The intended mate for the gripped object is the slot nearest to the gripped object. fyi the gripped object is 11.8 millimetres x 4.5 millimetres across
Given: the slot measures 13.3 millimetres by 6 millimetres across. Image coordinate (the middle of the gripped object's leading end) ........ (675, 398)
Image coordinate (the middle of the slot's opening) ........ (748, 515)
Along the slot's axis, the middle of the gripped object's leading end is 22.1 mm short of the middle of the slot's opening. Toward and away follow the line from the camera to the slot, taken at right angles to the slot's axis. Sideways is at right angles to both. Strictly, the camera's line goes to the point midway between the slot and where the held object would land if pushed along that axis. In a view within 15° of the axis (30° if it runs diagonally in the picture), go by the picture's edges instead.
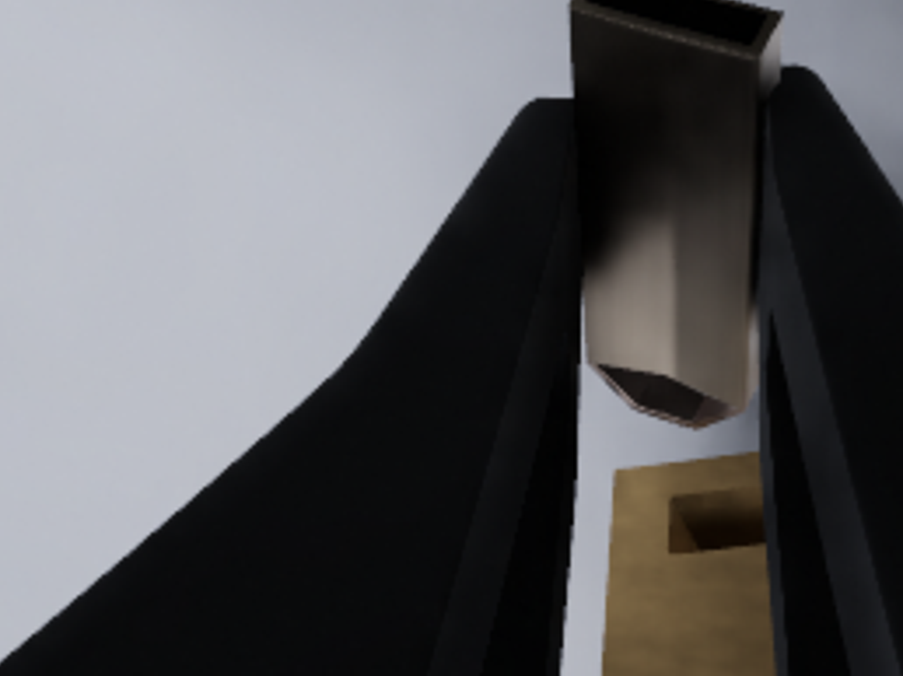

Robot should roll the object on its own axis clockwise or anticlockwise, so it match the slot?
anticlockwise
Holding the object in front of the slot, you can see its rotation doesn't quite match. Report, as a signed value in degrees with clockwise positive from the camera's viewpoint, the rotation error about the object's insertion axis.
+20 degrees
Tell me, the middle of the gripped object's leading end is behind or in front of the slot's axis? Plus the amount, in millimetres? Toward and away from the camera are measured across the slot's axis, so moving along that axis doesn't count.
3.4 mm in front
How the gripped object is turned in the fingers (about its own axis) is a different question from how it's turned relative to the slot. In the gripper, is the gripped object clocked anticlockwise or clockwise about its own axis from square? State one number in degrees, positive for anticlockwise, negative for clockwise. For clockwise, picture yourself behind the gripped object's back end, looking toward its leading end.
-22
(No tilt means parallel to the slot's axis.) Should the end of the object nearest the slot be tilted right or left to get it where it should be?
right
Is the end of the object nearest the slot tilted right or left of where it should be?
left
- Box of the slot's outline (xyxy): [667, 475, 830, 555]
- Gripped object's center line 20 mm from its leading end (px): (675, 213)
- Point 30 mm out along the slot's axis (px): (643, 295)
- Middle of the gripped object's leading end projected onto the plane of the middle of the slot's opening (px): (751, 551)
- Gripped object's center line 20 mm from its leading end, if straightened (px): (590, 220)
